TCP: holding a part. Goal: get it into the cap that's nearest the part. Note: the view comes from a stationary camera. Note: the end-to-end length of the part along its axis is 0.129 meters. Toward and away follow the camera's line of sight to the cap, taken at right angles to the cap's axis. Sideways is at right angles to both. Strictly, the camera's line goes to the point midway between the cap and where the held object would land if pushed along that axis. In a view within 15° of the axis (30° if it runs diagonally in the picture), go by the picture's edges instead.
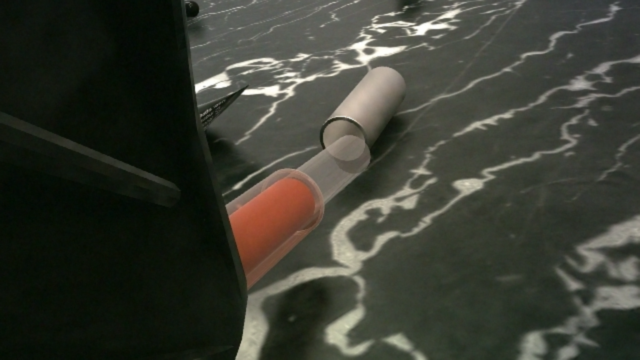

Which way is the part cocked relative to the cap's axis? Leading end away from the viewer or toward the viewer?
away

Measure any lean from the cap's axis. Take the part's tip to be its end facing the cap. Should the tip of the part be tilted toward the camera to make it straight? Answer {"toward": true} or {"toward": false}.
{"toward": true}

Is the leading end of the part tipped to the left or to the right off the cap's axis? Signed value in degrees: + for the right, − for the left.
+7

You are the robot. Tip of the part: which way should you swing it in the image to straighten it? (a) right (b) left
b
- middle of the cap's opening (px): (343, 140)
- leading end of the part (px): (351, 154)
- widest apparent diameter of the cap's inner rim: 44 px
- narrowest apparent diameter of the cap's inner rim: 38 px
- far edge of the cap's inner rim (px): (332, 155)
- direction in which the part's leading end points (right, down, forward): [0.39, -0.31, 0.87]
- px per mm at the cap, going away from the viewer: 3.2
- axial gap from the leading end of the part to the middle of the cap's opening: 3.5 mm
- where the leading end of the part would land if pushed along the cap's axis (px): (355, 148)
